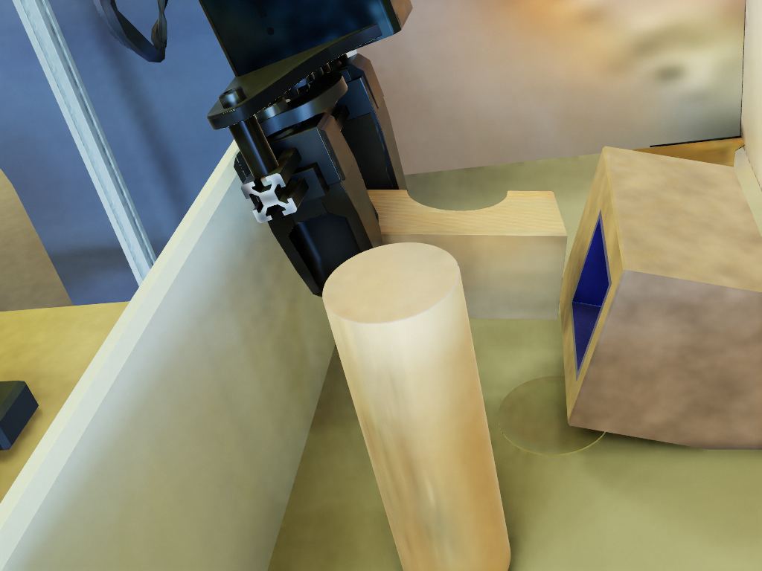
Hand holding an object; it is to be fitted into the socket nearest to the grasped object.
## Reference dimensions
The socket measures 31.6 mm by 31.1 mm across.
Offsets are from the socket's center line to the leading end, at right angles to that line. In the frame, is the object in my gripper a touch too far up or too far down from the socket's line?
up
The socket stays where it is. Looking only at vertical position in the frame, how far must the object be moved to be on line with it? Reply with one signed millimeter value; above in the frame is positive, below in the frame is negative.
-10 mm
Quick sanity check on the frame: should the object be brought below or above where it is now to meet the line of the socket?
Below
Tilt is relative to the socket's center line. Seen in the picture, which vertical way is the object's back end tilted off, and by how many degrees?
Down, 9°
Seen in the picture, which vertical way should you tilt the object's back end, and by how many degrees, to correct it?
Up, 9°
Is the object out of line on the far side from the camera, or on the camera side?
On the far side from the camera, 19 mm.
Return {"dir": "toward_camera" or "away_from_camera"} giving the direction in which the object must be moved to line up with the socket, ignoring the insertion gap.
{"dir": "toward_camera"}
